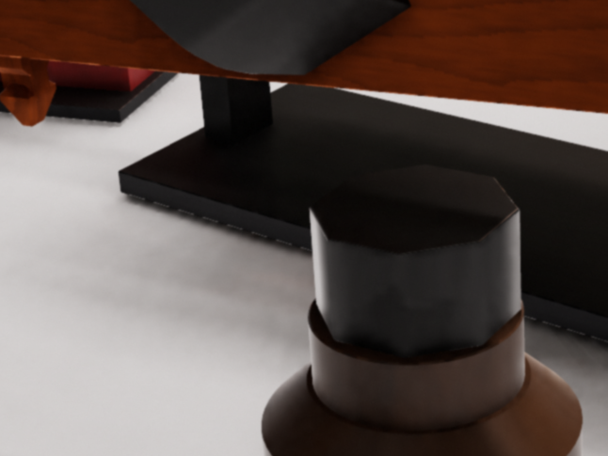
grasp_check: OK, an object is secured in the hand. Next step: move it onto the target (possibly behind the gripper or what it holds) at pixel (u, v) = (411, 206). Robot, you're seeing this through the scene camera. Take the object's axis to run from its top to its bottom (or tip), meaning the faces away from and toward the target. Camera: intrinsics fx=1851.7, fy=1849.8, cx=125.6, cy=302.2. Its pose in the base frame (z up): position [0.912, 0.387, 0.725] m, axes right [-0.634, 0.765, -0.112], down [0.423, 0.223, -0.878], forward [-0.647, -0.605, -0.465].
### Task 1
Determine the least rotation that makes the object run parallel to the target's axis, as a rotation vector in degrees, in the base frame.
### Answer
[-3, 1, 0]
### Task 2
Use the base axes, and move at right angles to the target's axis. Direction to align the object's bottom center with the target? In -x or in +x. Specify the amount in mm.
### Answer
-x, 0.4 mm
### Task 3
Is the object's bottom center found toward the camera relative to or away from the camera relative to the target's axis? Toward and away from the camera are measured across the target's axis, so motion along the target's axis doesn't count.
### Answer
away
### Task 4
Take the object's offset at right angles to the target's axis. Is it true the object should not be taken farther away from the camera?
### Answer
Yes
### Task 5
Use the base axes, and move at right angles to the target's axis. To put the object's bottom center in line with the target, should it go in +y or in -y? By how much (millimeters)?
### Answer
+y, 4.5 mm
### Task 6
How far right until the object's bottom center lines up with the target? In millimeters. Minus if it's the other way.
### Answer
4.0
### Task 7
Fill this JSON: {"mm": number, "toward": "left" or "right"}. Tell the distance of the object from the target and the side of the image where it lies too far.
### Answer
{"mm": 4.0, "toward": "left"}
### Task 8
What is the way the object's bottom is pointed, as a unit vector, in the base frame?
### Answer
[0.01, 0.06, -1.00]
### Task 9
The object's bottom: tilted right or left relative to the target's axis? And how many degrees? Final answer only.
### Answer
right, 2°
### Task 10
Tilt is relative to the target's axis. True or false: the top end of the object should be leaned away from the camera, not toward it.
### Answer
False
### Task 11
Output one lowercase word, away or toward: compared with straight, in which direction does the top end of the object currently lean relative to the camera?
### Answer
away
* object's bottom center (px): x=384, y=166
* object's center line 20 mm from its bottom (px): x=372, y=43
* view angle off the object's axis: 68°
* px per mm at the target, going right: 6.5
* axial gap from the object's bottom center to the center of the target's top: 6.1 mm
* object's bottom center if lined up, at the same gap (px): x=410, y=170
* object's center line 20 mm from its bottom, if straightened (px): x=377, y=44
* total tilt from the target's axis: 3°
